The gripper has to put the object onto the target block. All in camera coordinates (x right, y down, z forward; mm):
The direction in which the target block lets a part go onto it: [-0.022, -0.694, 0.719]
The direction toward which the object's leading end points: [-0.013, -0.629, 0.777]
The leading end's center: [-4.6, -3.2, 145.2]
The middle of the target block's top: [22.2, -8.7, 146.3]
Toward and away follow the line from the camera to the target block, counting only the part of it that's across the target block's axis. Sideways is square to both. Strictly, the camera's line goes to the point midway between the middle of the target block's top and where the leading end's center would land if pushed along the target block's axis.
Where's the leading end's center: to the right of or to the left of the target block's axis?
Left

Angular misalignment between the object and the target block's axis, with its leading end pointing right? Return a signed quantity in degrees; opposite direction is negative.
0

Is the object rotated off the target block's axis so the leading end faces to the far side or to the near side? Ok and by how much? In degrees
Far side, 5°
